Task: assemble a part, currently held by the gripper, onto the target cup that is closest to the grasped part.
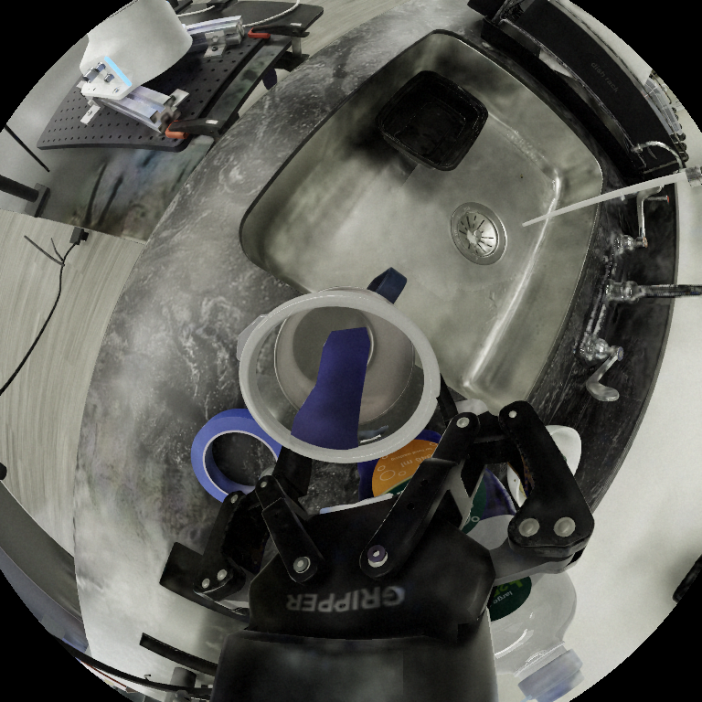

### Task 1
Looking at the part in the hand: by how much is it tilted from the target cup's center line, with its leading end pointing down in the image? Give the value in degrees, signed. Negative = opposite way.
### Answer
-21

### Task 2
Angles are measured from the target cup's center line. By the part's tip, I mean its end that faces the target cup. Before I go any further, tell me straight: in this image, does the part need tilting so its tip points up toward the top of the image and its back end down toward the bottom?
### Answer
No

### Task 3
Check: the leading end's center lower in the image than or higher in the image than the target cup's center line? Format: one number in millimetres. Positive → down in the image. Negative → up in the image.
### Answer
9.5

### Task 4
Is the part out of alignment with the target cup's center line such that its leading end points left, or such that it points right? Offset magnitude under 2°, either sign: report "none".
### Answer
Right

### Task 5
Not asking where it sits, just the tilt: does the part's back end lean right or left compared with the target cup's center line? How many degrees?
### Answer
Left, 10°
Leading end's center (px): [336, 391]
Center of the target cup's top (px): [346, 359]
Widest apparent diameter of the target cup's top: 144 px
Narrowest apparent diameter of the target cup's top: 140 px
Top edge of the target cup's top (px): [346, 285]
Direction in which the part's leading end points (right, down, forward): [0.05, -0.46, 0.89]

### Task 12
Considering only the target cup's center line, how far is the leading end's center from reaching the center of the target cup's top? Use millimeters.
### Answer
Can't tell exactly when looking along the axis: probably 36 to 54 mm. A side view would settle it.
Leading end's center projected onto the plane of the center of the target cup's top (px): [331, 375]
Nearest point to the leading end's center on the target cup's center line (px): [356, 370]
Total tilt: 23°
